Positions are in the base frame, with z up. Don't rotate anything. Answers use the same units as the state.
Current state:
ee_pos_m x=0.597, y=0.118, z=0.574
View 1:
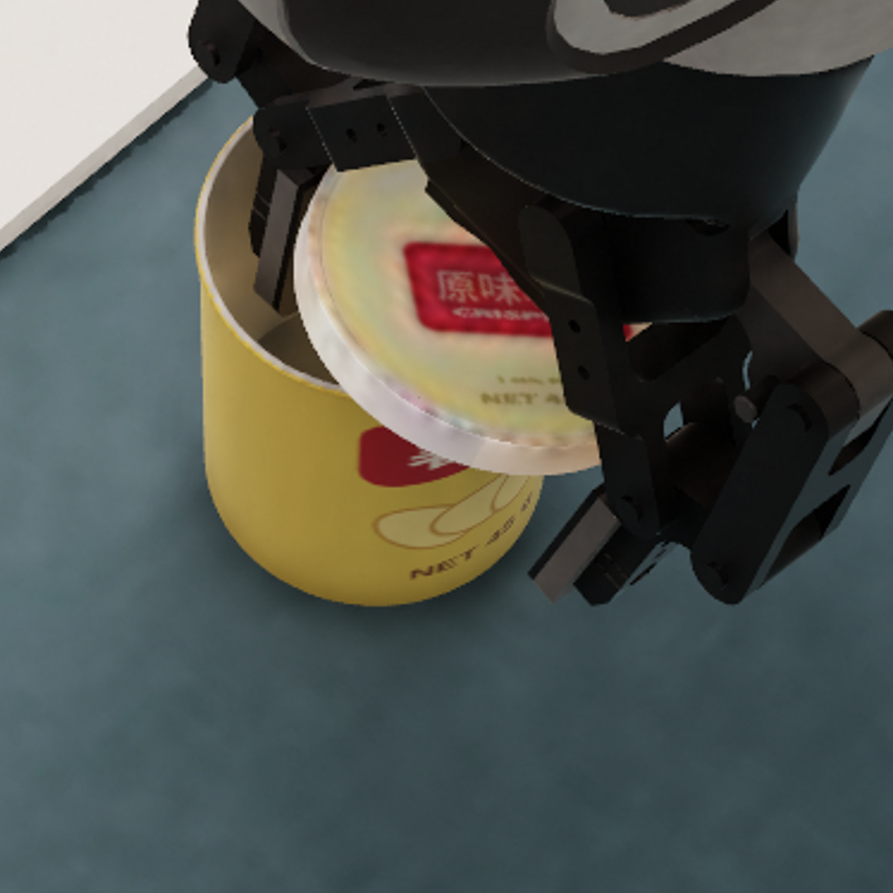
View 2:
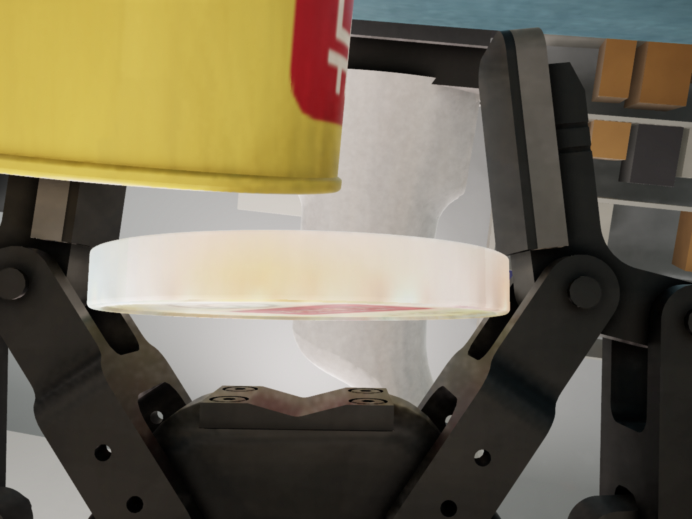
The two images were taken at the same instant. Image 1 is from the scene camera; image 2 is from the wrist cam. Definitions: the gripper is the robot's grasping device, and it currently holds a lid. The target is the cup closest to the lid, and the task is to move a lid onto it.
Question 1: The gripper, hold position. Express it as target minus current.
x=0.000, y=0.000, z=0.000
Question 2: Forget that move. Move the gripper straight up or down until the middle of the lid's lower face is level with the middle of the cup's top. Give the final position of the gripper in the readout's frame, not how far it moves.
x=0.597, y=0.118, z=0.561
